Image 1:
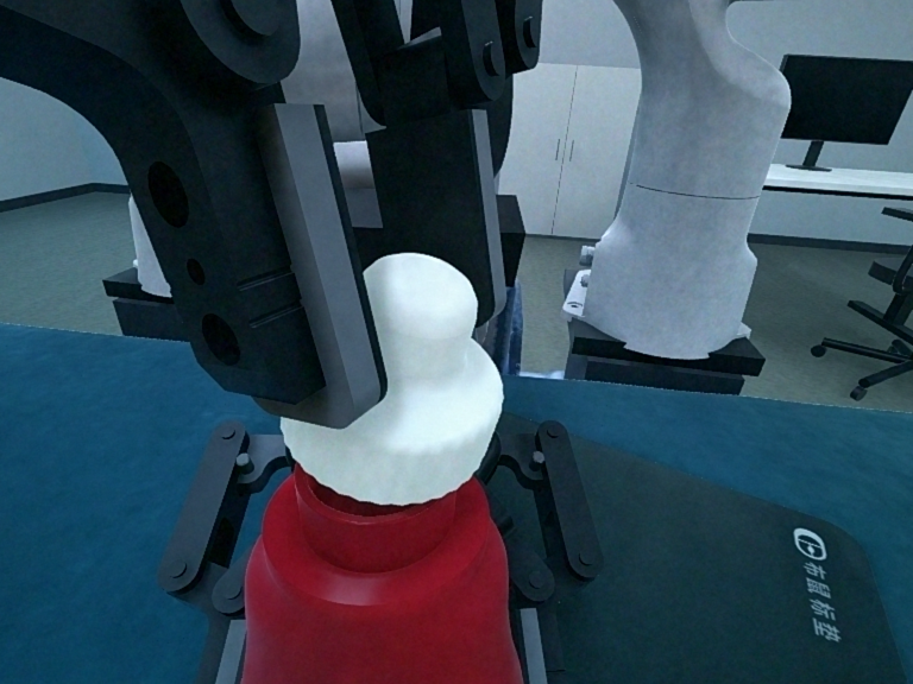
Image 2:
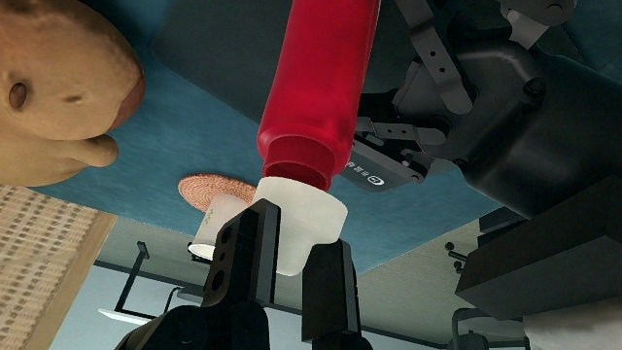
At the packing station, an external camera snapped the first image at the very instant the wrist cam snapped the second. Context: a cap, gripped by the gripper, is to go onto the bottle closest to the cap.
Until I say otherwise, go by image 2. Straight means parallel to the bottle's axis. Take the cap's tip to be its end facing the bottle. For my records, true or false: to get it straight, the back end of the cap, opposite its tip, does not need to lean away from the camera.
True

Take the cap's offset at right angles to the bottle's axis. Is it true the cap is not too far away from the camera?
No

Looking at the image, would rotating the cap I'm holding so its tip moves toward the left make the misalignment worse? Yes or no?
No

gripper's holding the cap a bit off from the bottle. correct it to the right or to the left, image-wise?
to the left

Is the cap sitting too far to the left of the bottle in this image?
No
